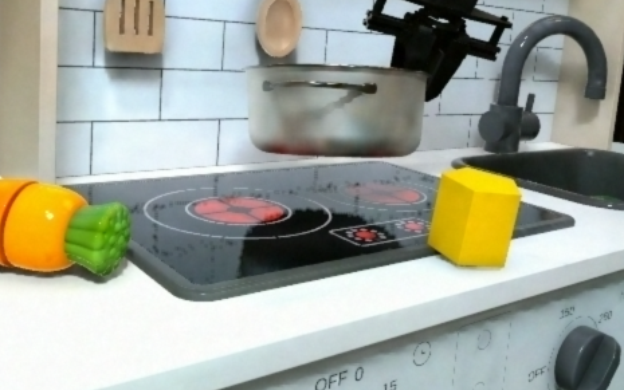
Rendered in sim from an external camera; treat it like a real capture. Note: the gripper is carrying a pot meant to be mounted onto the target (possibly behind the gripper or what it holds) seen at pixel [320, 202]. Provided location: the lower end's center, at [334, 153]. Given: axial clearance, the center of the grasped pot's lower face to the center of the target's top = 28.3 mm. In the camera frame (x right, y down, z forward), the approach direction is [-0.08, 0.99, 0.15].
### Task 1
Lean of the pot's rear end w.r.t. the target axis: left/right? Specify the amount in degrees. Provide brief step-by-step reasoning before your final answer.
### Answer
Lower end at [334, 153]
50 mm back along its center line: [336, 75]
If it were straight, that would be at [340, 76]
The difference has a component of 3.5 px left
At about 1.57 px/mm, that's 3.5 / 1.57 = 2.2 mm
Its rear end leans asin(2.2 / 50) = 3° that way, so its lower end points right
Answer: left, 3°
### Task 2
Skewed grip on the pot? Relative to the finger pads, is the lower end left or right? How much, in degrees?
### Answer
right, 8°
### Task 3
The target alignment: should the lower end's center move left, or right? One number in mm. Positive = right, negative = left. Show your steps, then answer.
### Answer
Lower end at [334, 153], target at [320, 202]
Gap along the axis ≈ 28.3 mm
Pushed straight on, it lands at [330, 196]
Its miss has a component of 9.7 px right
Scale that way ≈ 1.57 px/mm
Offset = 9.7 / 1.57 = 6.2 mm
Answer: -6.2
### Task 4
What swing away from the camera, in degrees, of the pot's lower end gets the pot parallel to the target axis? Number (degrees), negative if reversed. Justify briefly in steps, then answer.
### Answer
If it were straight, the pot would be seen about 80° from end-on
It's seen about 87° from end-on
Its rear end leans 87 - 80 = 7° away from the camera, so its lower end points towards the camera
Answer: +7
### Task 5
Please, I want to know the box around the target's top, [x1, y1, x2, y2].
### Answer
[60, 162, 566, 286]
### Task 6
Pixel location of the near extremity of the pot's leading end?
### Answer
[333, 157]
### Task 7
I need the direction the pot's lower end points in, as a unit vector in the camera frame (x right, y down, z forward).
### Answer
[-0.03, 1.00, 0.01]
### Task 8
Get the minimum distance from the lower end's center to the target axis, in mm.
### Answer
19.8 mm
